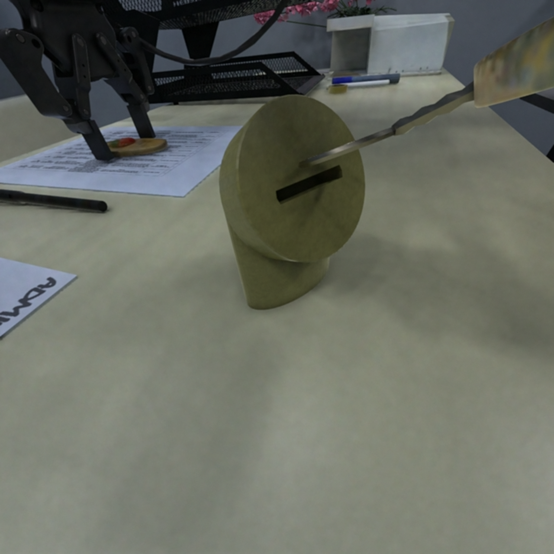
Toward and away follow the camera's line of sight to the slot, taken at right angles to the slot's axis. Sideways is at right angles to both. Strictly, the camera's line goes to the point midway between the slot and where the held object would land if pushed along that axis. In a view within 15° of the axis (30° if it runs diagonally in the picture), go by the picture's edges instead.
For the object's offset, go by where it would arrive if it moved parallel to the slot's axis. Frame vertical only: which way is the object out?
Toward the top
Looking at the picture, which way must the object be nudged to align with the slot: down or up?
Down
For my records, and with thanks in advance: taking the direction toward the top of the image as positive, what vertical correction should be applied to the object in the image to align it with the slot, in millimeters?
-6.3 mm
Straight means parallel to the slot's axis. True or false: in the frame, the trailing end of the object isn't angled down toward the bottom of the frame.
False
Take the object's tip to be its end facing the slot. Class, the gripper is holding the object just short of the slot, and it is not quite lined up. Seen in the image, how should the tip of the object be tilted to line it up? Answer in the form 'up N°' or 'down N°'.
down 3.4°
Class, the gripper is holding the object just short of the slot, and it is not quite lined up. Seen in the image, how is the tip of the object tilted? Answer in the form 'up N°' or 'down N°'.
up 3.4°
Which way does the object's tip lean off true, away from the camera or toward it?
Away
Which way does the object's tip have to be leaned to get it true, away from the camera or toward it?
Toward
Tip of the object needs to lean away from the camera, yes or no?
No
